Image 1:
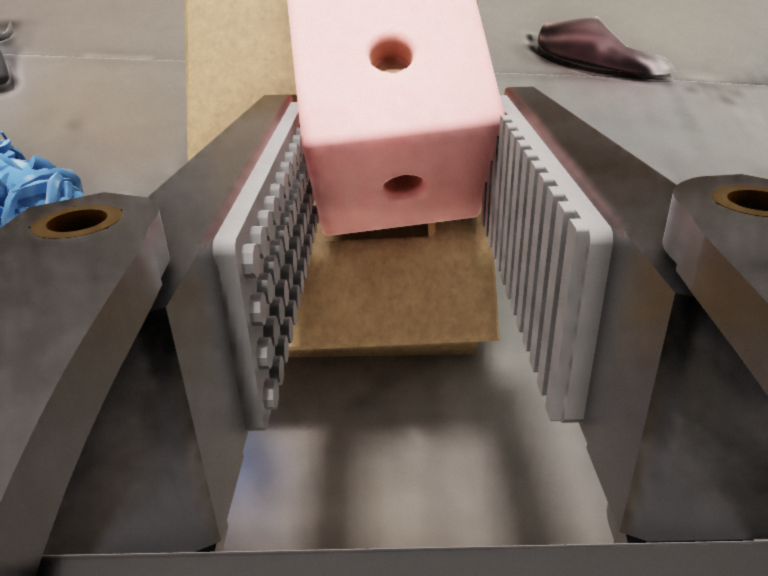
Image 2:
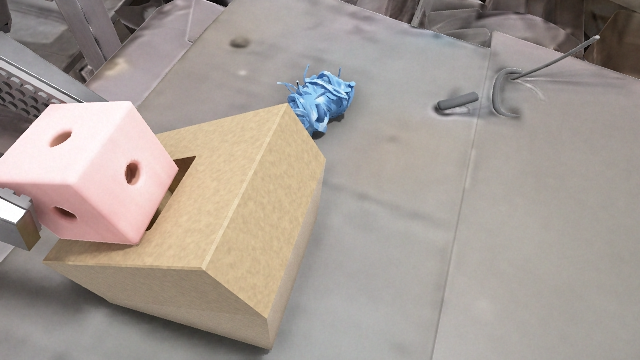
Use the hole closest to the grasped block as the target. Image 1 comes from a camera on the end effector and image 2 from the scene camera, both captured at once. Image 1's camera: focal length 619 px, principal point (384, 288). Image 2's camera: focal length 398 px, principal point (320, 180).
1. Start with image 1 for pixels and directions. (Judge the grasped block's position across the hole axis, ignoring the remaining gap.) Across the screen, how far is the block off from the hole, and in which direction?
7.0 mm to the right
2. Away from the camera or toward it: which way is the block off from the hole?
toward
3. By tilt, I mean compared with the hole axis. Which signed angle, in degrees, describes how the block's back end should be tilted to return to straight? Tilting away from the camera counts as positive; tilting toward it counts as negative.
-16°
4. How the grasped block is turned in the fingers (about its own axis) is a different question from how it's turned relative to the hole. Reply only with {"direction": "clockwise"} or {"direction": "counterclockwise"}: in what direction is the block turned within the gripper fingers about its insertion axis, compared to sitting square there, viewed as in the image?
{"direction": "counterclockwise"}
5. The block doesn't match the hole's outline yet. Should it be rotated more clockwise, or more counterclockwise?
It should be rotated more clockwise.
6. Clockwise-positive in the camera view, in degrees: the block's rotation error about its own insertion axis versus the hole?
-5°
